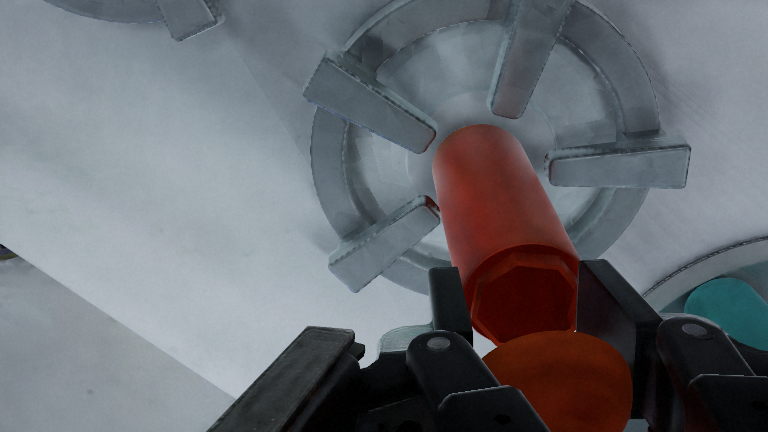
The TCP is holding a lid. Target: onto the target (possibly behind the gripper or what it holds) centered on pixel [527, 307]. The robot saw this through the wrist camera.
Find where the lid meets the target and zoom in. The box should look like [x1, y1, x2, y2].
[360, 152, 640, 432]
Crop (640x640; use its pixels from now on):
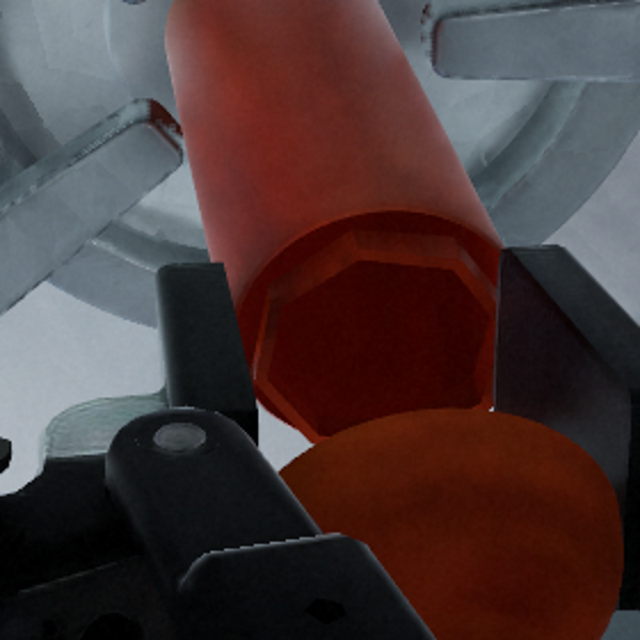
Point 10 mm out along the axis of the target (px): (397, 411)

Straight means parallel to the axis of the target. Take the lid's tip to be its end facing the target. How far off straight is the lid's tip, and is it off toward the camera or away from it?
4°, toward the camera

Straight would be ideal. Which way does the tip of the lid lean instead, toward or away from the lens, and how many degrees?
Toward the lens, 4°
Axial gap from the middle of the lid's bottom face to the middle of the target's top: 35 mm
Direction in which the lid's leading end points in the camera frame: [0.00, -0.53, 0.85]
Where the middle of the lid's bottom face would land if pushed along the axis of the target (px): (370, 325)
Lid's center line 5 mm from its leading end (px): (434, 591)
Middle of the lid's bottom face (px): (422, 548)

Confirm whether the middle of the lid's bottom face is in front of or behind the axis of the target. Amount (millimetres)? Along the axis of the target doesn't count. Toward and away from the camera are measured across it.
In front, 4 mm
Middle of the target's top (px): (383, 355)
